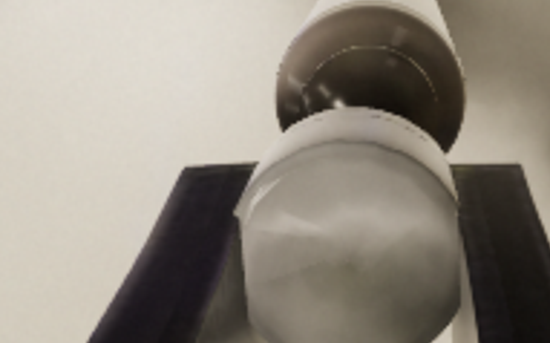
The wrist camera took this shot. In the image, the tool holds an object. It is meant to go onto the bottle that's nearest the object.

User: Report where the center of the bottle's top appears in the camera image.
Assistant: [368, 122]
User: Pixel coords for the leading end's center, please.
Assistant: [355, 210]
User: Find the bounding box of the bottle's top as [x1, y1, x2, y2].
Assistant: [297, 52, 439, 189]
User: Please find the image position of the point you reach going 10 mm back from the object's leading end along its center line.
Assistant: [350, 248]
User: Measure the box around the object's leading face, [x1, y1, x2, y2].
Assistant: [249, 106, 461, 309]
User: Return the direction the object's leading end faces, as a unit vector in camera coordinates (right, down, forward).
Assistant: [0.01, -0.22, 0.98]
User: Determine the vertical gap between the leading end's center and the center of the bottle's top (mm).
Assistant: 12.4
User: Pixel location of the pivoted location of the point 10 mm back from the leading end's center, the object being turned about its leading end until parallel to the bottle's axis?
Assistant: [350, 254]
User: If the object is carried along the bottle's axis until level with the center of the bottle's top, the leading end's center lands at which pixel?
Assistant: [360, 169]
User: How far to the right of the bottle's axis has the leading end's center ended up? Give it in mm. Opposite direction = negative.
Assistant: -0.4
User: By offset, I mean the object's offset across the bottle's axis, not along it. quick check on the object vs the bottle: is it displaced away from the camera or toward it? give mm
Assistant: away from the camera, 5.7 mm
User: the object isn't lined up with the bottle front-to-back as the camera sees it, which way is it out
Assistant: back, away from the camera
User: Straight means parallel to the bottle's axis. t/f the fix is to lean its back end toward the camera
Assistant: false
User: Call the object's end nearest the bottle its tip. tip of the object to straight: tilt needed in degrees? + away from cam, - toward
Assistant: -3.3°
